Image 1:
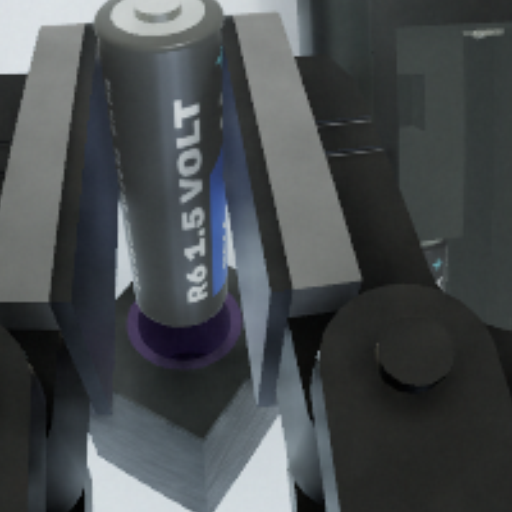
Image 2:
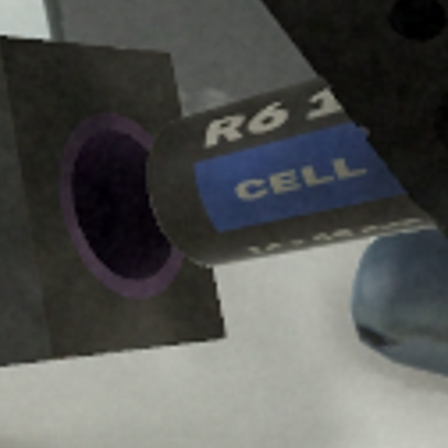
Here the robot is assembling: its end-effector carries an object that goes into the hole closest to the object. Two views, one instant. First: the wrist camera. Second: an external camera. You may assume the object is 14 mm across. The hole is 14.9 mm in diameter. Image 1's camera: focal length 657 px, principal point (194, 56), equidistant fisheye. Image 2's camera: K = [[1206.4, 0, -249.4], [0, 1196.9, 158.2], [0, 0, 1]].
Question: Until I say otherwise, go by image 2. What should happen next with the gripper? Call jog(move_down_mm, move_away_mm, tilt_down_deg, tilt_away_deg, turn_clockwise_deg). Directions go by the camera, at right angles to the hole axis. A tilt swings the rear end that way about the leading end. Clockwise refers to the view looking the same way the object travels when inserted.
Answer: jog(-0.5, -0.4, 0, 0, 0)
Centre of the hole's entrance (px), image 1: (184, 321)
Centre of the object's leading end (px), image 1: (181, 292)
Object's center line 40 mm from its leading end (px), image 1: (163, 76)
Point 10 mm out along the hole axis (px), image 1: (181, 284)
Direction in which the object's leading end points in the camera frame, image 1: [0.04, 0.84, 0.54]
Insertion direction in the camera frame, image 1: [0.03, 0.84, 0.54]
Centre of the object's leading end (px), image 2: (191, 193)
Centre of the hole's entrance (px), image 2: (125, 204)
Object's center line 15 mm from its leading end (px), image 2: (347, 155)
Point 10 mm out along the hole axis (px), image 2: (214, 182)
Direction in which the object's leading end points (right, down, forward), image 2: [-0.56, 0.23, 0.79]
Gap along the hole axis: 7.2 mm
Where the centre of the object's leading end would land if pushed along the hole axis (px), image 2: (128, 208)
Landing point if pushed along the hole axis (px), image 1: (183, 318)
